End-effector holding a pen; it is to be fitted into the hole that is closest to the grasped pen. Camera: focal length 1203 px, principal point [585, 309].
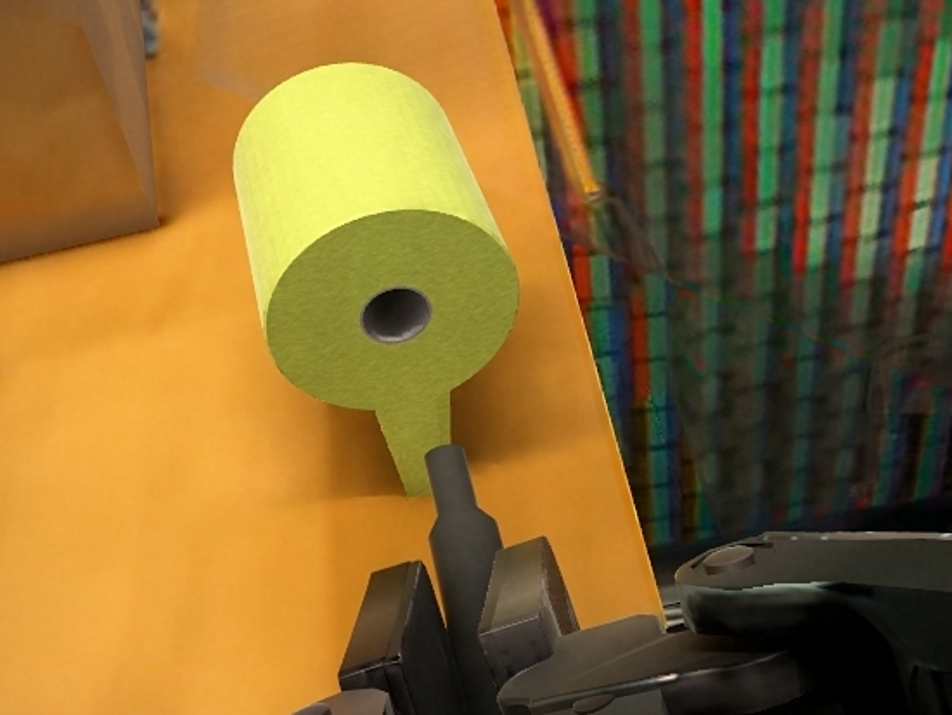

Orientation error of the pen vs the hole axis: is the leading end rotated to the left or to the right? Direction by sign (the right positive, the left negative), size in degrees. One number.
4
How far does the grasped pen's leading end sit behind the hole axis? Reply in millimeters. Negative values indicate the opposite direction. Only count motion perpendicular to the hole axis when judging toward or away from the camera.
-2.5
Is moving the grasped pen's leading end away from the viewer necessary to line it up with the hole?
Yes
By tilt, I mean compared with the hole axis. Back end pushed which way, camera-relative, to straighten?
Toward the camera.
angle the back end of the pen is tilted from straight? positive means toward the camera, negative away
-12°
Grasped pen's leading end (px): [444, 455]
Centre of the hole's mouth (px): [396, 315]
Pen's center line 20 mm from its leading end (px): [473, 577]
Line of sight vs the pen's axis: 59°
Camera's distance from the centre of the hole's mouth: 20.7 cm
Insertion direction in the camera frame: [-0.31, -0.61, 0.73]
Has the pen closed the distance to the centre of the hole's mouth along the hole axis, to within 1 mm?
No
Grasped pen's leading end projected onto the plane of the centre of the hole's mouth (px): [394, 304]
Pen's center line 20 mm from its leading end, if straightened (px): [477, 559]
